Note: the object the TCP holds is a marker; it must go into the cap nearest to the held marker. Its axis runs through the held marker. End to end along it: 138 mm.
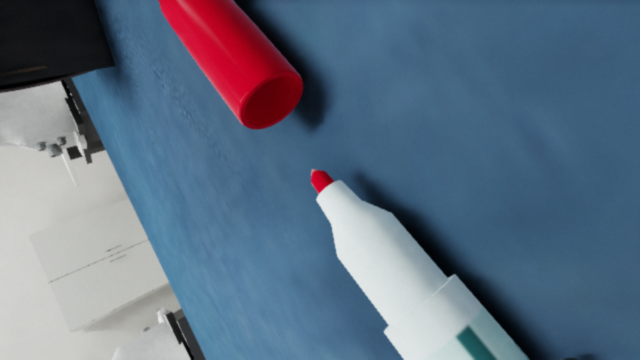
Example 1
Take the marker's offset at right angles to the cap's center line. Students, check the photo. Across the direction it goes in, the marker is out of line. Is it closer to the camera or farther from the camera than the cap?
Farther
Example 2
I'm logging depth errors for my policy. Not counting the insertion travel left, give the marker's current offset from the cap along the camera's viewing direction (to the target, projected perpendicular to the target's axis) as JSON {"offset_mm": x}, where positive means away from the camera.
{"offset_mm": 4.2}
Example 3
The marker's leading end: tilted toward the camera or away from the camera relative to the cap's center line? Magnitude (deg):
away, 0.2°
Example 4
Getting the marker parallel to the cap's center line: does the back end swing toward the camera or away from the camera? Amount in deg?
away, 0.2°
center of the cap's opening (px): (272, 102)
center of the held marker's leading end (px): (311, 169)
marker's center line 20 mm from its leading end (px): (369, 241)
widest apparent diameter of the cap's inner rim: 64 px
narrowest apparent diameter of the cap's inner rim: 37 px
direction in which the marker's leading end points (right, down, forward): [-0.59, -0.73, 0.35]
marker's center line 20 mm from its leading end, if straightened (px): (368, 241)
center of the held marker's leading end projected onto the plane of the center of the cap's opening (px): (270, 117)
